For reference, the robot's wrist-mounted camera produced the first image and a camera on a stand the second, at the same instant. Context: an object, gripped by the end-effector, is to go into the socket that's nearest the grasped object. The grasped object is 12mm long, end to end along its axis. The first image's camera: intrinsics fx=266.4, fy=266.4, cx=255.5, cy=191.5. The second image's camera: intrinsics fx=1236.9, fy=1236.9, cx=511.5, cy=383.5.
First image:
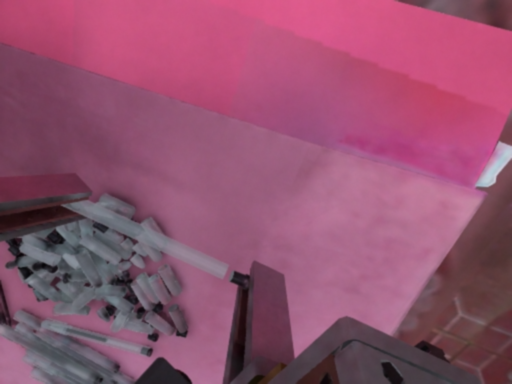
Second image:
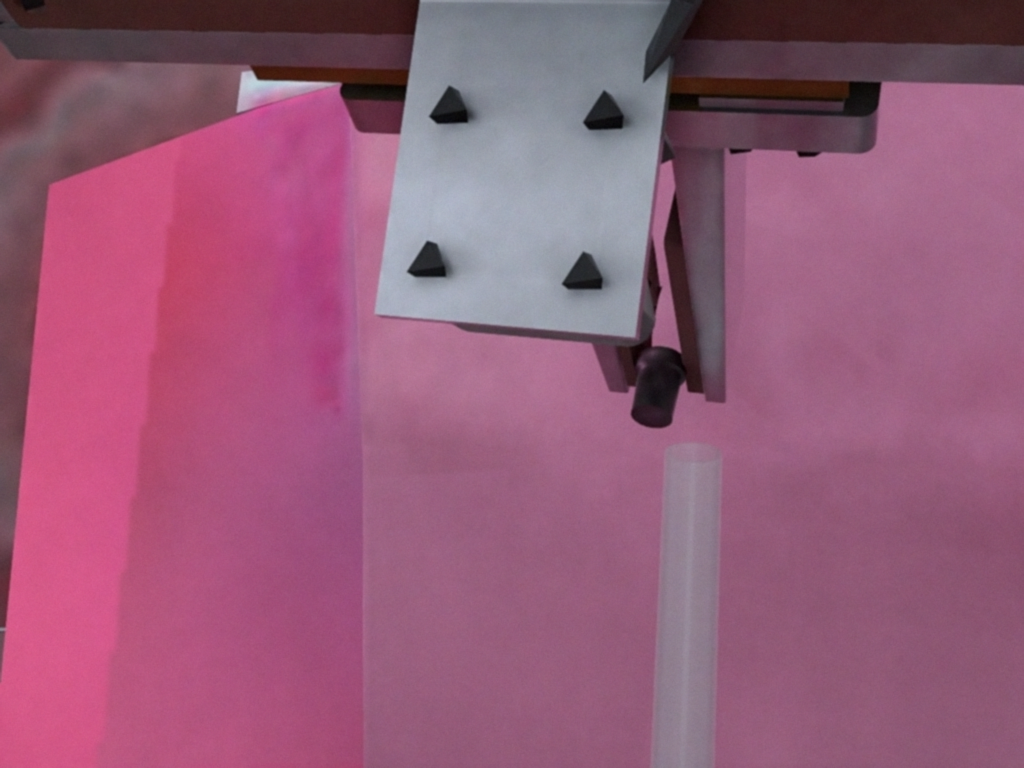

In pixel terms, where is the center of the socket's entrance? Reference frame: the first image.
(225, 272)

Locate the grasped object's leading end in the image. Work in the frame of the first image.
(231, 275)

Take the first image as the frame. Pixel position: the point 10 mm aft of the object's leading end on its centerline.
(246, 281)

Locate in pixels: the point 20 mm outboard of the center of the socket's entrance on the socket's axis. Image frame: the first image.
(254, 285)

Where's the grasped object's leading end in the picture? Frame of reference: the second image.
(651, 416)

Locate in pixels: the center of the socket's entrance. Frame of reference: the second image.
(693, 453)

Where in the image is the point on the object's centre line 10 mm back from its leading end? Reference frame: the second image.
(661, 367)

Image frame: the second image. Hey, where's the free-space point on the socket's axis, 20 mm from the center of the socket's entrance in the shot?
(697, 345)

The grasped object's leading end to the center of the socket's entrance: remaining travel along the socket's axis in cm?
0.35 cm

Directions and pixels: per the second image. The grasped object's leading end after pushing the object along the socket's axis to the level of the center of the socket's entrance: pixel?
(650, 436)

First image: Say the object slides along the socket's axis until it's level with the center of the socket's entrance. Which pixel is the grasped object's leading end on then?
(226, 273)

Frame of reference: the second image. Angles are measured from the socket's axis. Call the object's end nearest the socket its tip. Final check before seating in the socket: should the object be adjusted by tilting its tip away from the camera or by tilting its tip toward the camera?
It should be adjusted by tilting its tip 10° away from the camera.

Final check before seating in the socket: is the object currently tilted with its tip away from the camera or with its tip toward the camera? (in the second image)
It is tilted with its tip 10° toward the camera.

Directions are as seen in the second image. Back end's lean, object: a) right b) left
a

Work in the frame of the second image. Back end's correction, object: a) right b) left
b

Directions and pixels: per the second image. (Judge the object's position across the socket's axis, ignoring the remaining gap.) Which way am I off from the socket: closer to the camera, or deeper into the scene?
Closer to the camera.

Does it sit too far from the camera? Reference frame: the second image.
No.
